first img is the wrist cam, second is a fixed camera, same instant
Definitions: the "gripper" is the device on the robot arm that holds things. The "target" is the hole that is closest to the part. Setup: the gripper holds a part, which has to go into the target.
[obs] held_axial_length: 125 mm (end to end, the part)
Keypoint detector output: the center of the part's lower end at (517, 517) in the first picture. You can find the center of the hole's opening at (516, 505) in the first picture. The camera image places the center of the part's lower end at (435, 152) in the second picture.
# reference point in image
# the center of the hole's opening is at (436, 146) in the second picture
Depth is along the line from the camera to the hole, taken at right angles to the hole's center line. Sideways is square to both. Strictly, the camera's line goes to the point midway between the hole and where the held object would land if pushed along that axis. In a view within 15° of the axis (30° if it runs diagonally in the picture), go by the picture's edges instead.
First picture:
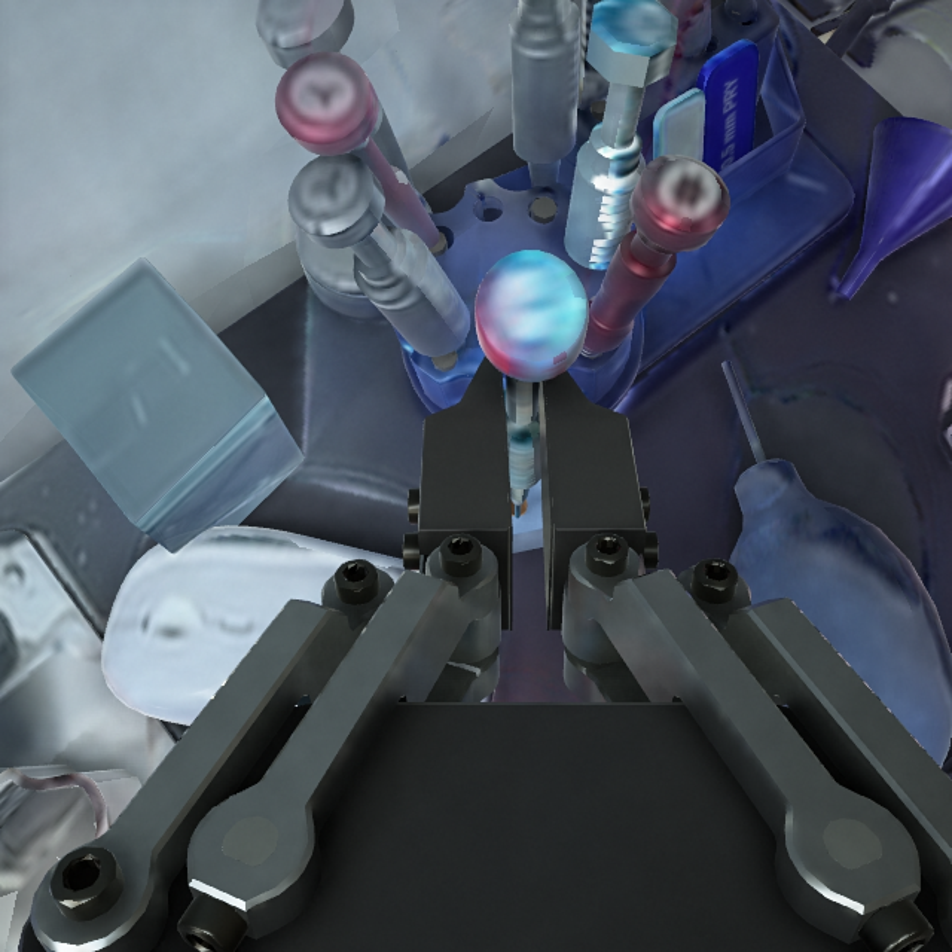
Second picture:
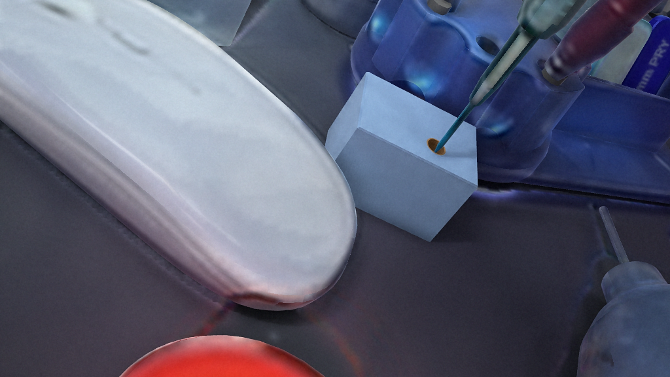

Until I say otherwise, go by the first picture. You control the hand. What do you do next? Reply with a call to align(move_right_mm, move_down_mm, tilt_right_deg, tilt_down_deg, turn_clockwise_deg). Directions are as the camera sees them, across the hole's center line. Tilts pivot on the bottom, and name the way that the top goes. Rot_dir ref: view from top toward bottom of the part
align(-0.1, -3.7, 0, 1, 0)

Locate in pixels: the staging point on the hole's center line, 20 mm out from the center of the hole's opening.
(517, 485)

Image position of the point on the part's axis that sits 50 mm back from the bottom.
(518, 458)

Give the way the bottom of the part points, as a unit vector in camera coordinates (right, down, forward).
[0.04, 0.31, 0.95]

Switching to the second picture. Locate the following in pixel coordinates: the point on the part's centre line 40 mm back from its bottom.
(525, 34)

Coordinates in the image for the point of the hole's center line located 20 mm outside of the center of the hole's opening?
(478, 93)

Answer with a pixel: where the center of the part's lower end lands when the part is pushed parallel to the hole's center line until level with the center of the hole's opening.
(433, 153)

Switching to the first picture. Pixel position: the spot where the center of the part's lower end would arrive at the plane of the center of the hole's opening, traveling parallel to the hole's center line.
(517, 518)
